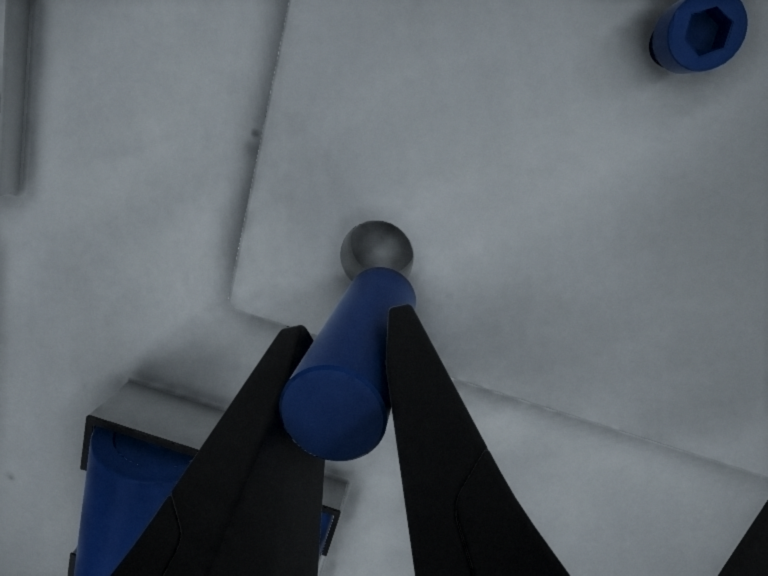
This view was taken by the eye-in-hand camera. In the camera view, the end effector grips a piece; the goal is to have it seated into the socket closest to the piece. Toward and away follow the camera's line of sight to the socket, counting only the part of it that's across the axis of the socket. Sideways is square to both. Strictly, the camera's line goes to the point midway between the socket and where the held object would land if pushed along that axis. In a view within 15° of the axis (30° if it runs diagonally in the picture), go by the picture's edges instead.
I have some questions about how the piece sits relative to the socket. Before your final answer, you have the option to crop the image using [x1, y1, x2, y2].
[240, 150, 540, 450]
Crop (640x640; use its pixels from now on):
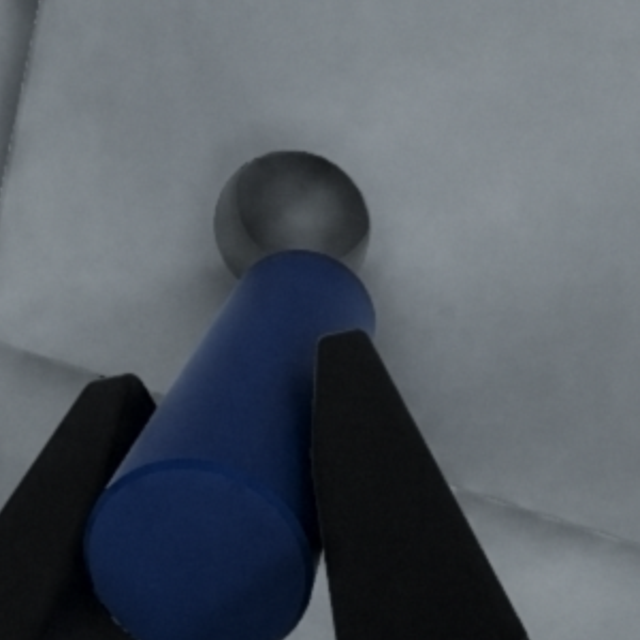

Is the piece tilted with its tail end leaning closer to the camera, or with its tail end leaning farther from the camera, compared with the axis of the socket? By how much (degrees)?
1 deg farther

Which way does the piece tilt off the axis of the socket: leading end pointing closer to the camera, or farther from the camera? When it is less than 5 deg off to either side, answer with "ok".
ok

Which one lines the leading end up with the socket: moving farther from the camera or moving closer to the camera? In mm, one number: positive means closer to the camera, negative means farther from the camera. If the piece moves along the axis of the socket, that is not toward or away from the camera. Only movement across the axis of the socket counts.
8

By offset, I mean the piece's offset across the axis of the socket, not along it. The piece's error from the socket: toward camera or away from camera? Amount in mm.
Away from camera, 8 mm.

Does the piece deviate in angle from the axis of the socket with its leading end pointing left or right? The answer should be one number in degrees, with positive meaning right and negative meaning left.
1

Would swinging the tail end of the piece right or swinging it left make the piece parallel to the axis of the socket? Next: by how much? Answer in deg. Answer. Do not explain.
1 deg right

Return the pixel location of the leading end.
(302, 319)

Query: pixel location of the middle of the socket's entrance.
(291, 228)

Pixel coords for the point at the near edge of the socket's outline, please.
(320, 157)

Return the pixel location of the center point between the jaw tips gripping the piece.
(232, 394)

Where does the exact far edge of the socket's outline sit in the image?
(263, 296)

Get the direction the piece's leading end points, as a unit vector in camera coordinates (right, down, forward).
[0.14, -0.32, 0.94]

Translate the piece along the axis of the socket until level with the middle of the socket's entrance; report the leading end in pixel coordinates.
(305, 311)

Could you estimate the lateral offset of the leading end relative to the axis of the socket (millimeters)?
10
